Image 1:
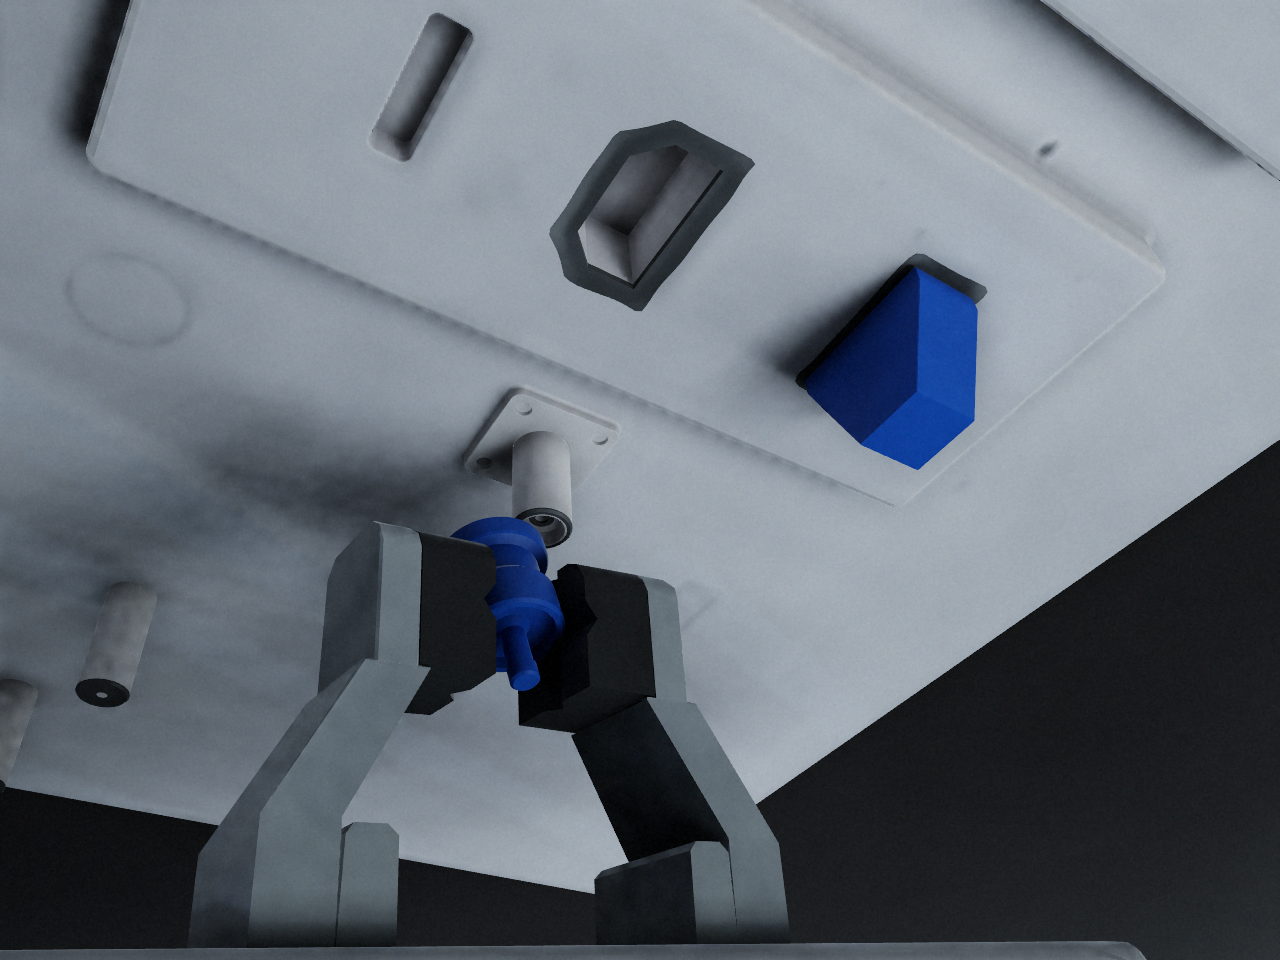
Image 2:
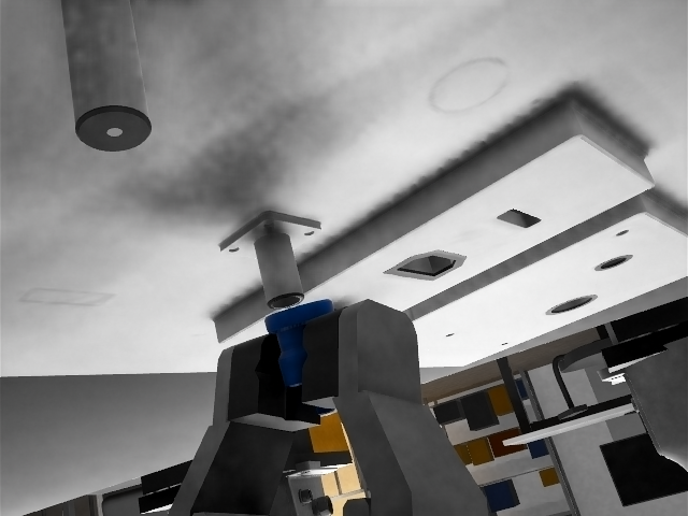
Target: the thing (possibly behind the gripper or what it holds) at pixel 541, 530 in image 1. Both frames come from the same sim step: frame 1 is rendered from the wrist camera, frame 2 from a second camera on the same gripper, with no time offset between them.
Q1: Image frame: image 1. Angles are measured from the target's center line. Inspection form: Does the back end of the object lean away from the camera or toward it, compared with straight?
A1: The back end leans 7° toward the camera.

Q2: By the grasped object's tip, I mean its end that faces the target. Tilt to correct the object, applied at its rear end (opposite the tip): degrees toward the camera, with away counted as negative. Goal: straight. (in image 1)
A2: -7°

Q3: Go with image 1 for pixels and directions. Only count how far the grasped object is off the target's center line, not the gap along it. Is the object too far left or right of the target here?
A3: left

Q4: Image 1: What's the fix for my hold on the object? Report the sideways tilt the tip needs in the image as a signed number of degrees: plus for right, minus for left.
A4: 12°

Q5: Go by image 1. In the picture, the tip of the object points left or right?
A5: left
